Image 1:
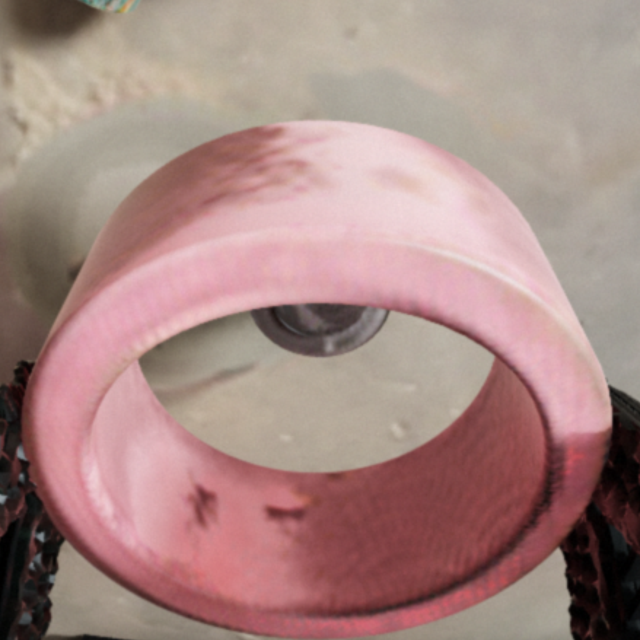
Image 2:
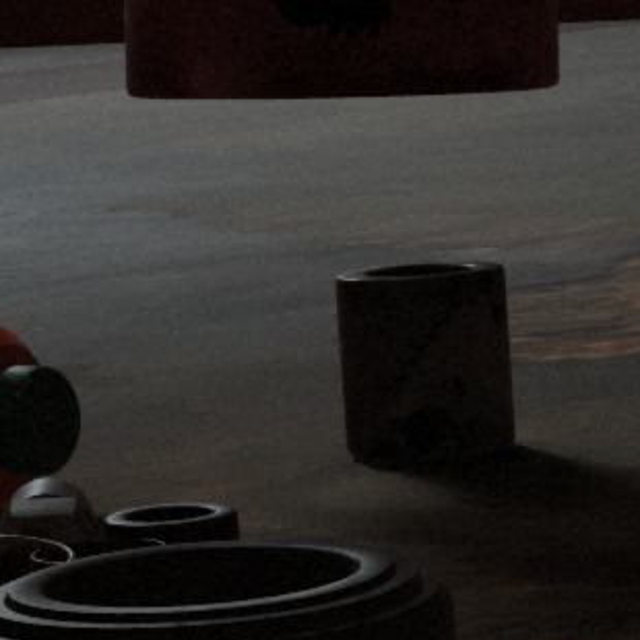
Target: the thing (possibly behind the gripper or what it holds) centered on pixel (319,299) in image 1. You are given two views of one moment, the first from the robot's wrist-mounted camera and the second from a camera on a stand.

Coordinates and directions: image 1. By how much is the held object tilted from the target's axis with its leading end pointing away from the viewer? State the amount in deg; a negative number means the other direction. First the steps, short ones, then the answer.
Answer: If it were straight, the held object would be seen about 35° from end-on
It's seen about 38° from end-on
Its back end leans 38 - 35 = 3° away from the viewer, so its leading end points toward the viewer
Answer: -3
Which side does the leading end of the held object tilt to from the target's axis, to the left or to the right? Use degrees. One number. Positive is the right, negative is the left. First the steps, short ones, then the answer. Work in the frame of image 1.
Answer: Leading end at [316, 345]
20 mm back along its center line: [316, 441]
If it were straight, that would be at [312, 436]
The difference has a component of 4.2 px to the right
At about 8.08 px/mm, that's 4.2 / 8.08 = 0.5 mm
Its back end leans asin(0.5 / 20) = 1° that way, so its leading end points to the left
Answer: -1
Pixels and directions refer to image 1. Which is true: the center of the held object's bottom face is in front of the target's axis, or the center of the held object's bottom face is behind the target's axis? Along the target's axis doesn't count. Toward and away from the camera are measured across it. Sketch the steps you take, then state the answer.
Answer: Image 1: leading end at [316, 345], target at [319, 299]
Image 2: leading end at [342, 91], target at [419, 269]
Let g be the gap along the axis, d the offset away from image 1's camera, and s the offset to the right in image 1
s ≈ -0.3 mm
In image 1 it looks 6.7 mm out along the axis: 0.52 g + 0.85 d = 6.7
In image 2 it looks 29.7 mm out along the axis: 1.0 g - 0.01 d + 0.1 s = 29.7
Solving: g = 29.6 mm, d = -10.2 mm
Answer: in front
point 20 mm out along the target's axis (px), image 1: [317, 362]
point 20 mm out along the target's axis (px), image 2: [410, 147]
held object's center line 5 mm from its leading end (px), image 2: [342, 60]
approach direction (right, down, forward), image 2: [0.07, 0.99, 0.13]
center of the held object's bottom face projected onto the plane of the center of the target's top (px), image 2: [355, 273]
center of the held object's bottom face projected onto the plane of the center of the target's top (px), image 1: [319, 250]
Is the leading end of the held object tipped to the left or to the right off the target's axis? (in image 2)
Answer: left
